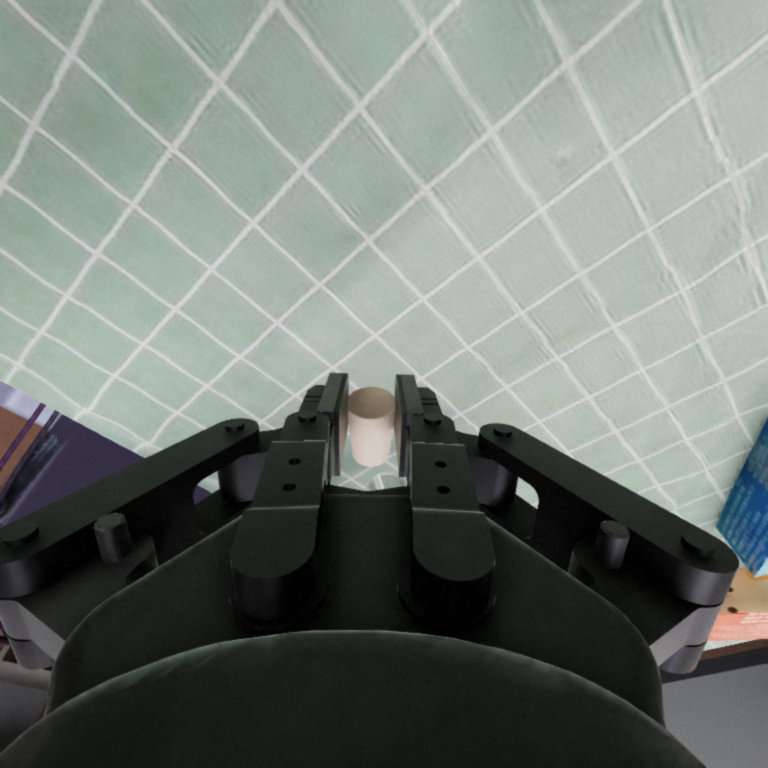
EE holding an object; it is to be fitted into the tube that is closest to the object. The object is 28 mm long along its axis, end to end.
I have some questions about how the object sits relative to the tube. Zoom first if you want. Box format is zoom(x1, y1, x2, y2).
zoom(300, 380, 460, 540)
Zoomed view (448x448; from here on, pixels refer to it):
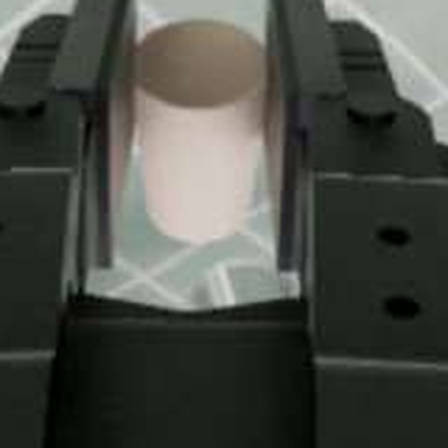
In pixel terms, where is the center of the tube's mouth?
(241, 305)
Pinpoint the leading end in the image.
(198, 204)
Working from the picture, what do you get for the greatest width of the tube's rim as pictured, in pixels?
107 px
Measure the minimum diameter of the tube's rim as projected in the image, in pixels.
88 px
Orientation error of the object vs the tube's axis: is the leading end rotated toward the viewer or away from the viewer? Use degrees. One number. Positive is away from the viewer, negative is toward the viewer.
-1
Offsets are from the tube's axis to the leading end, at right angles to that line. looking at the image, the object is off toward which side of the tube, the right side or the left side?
the left side
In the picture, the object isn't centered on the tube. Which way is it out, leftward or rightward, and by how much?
Leftward, 2.1 mm
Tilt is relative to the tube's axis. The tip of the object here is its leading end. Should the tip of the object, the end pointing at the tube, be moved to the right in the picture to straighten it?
Yes
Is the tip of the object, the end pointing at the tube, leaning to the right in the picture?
No
